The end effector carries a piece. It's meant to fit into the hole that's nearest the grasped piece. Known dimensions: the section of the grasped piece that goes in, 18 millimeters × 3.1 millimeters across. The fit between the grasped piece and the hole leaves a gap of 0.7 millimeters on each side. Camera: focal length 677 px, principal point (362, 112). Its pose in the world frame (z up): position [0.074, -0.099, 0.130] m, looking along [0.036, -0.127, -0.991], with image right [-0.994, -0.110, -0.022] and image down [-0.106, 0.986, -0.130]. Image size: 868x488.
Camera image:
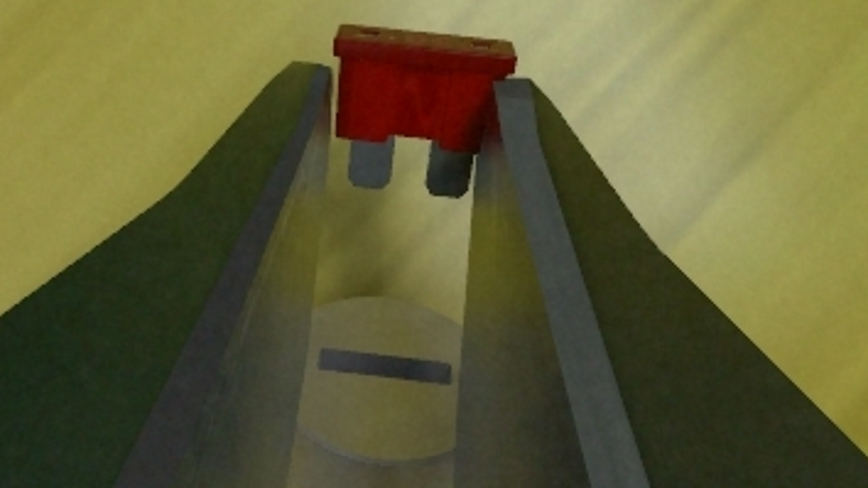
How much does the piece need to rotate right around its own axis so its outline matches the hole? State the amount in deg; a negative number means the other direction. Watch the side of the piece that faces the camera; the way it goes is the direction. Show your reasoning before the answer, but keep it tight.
Across its leading end, its midline runs from (347, 184) to (465, 198)
Matched to the hole, that would run from (347, 185) to (465, 197)
So it's rolled about 1° left
So: 1
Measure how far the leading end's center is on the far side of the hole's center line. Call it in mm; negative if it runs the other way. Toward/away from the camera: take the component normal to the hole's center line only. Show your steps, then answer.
Leading end at (406, 191), hole at (384, 365)
Gap along the axis ≈ 31.8 mm
Pushed straight in, it lands at (381, 397)
Its miss has a component of 31.3 px towards the camera
Scale that way ≈ 5.11 px/mm
Offset = 31.3 / 5.11 = 6.1 mm
So: -6.1
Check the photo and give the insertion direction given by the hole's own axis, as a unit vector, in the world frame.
[0.00, 0.88, -0.47]
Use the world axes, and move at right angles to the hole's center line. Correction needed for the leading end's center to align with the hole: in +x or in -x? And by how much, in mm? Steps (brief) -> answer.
Move right ≈ 0.0 mm, along [-1.00, 0.02, 0.04]
Move away from the camera ≈ 6.1 mm, along [-0.04, -0.47, -0.88]
x: 0.0 × -1.0 + 6.1 × -0.04 = -0.2 mm
So: -x, 0.2 mm
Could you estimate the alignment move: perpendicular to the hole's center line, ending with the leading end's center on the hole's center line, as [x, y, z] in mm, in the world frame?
[-0.2, -2.9, -5.4]
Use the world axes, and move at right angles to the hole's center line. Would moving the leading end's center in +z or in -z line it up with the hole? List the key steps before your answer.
Move right ≈ 0.0 mm, along [-1.00, 0.02, 0.04]
Move away from the camera ≈ 6.1 mm, along [-0.04, -0.47, -0.88]
z: 0.0 × 0.04 + 6.1 × -0.88 = -5.4 mm
So: -z
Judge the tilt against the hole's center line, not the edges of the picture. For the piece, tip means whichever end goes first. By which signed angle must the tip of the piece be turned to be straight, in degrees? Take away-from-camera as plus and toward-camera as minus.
-5°
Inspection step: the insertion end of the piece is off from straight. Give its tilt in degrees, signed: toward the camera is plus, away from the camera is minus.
-5°
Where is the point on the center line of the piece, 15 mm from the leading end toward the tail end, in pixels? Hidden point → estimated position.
(420, 77)
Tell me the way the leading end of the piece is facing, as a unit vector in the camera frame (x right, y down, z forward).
[-0.08, 0.89, 0.44]
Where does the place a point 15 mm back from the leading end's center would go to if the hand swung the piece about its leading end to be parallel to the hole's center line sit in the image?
(421, 73)
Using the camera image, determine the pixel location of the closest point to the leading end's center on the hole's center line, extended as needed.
(409, 169)
